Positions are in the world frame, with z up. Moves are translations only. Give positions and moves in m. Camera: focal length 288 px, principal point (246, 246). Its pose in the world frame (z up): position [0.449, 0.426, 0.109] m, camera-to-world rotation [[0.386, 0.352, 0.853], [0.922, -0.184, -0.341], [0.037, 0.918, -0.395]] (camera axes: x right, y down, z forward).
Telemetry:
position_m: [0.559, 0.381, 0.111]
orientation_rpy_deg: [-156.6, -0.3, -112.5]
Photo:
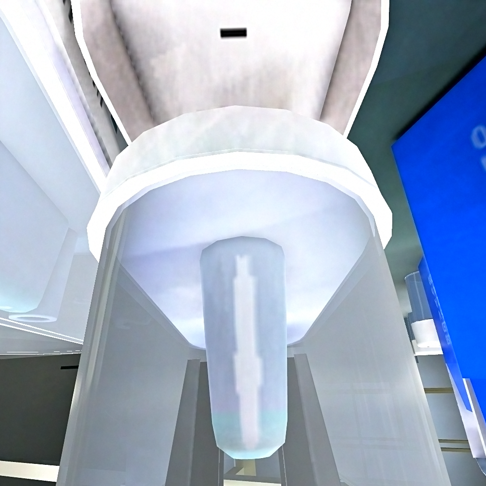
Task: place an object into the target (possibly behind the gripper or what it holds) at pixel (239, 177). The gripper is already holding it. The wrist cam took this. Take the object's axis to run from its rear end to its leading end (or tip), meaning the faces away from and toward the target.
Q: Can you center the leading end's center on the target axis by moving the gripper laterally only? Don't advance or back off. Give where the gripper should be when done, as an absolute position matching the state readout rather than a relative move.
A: [0.539, 0.389, 0.111]
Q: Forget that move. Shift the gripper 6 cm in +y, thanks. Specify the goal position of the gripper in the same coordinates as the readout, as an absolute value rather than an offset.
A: [0.559, 0.441, 0.111]
